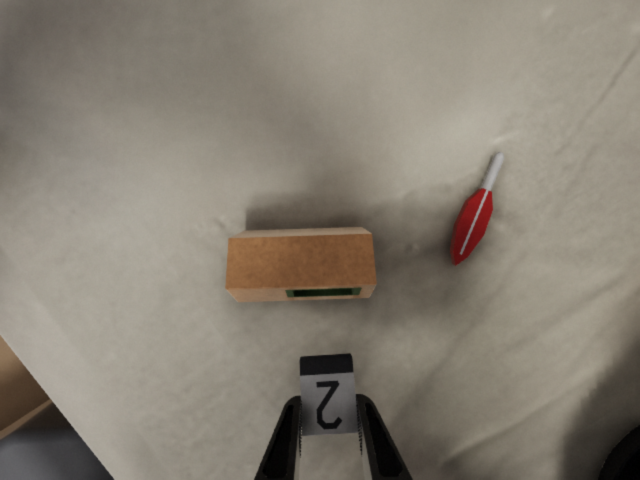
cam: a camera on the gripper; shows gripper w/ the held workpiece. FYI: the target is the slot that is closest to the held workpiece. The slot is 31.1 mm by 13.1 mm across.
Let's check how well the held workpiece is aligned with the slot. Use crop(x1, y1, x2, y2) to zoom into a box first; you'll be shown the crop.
crop(210, 240, 430, 460)
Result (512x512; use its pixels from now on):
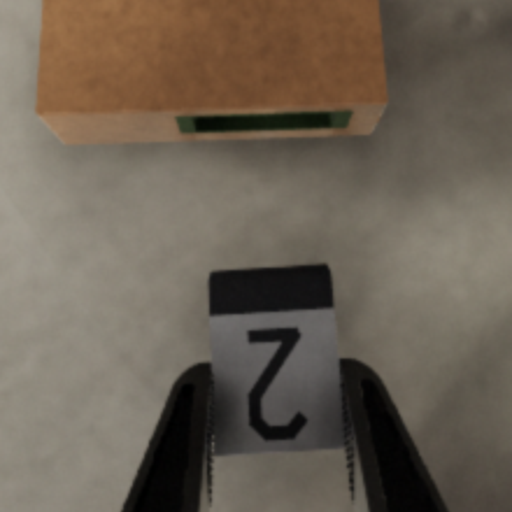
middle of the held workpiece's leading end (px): [269, 268]
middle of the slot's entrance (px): [264, 122]
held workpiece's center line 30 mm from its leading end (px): [278, 422]
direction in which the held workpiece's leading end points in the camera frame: [-0.06, -0.92, 0.38]
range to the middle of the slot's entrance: 19.4 cm
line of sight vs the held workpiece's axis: 85°
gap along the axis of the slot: 30.5 mm
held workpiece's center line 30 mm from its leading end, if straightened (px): [275, 423]
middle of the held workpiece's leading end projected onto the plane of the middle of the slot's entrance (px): [264, 129]
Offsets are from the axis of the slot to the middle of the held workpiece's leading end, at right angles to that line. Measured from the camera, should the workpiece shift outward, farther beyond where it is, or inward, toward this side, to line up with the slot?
Inward
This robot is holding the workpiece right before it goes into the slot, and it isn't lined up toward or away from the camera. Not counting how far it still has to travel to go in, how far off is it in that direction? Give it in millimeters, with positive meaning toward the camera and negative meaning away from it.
-6.8 mm
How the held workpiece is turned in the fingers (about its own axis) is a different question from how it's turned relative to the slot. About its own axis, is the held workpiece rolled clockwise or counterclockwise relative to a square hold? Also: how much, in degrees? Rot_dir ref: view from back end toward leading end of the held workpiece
counterclockwise, 1°
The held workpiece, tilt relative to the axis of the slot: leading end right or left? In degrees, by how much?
left, 1°
